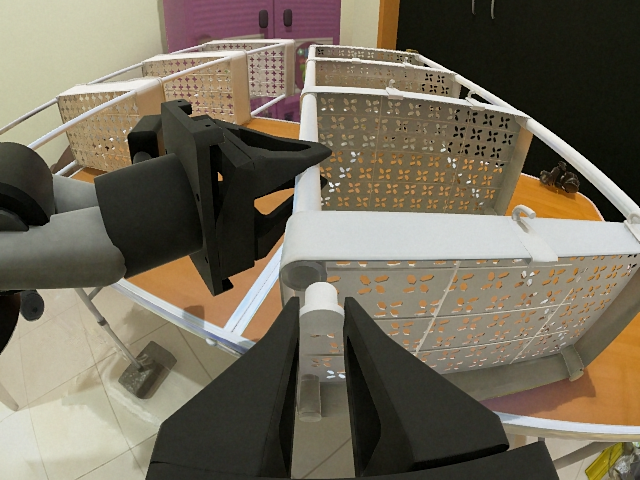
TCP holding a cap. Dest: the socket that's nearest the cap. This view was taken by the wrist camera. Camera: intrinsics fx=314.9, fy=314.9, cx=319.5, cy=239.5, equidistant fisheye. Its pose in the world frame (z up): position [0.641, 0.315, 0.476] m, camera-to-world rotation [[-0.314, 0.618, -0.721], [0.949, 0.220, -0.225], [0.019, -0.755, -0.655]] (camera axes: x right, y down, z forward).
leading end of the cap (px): x=321, y=291
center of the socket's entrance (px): x=303, y=277
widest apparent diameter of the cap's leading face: 32 px
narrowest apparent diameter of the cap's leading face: 20 px
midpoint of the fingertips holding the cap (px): x=321, y=308
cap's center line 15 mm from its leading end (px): x=321, y=321
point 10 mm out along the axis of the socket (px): x=303, y=296
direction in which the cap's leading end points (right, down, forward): [-0.01, -0.67, 0.75]
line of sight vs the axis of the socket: 47.9°
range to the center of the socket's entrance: 12.8 cm
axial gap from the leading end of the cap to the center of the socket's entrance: 2.6 mm
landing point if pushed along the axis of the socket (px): x=320, y=286
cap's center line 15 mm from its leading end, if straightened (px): x=321, y=321
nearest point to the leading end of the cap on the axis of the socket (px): x=303, y=282

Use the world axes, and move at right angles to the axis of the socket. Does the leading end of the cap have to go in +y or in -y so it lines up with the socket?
-y

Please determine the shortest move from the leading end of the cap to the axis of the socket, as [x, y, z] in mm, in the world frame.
[2.3, -6.6, 5.5]

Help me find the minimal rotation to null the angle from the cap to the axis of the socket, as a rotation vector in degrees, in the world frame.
[0, -1, 0]

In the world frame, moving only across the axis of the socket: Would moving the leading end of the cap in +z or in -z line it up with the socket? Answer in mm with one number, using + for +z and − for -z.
5.5

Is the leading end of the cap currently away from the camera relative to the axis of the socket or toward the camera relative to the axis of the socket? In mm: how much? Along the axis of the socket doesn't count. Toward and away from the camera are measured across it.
away, 5.5 mm

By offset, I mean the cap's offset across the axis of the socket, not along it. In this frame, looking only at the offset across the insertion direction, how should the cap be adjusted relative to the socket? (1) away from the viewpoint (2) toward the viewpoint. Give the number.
2
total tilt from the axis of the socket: 0.7°
